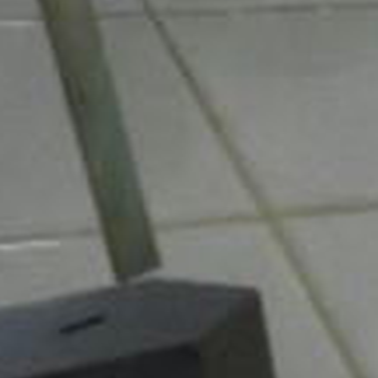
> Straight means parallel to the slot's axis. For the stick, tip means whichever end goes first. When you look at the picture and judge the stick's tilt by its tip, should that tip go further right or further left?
The tip should go further left.
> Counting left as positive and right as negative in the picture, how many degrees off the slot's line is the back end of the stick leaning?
3.4°
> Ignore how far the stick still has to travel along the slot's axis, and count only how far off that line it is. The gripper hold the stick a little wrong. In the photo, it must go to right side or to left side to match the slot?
Left side
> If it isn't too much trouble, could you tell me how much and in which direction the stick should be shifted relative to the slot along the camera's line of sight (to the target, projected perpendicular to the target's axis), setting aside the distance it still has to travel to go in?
5.5 mm away from the camera
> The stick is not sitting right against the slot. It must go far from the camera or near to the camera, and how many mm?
Far from the camera, by 5.5 mm.
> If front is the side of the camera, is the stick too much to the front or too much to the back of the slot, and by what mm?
Too much to the front, 5.5 mm.
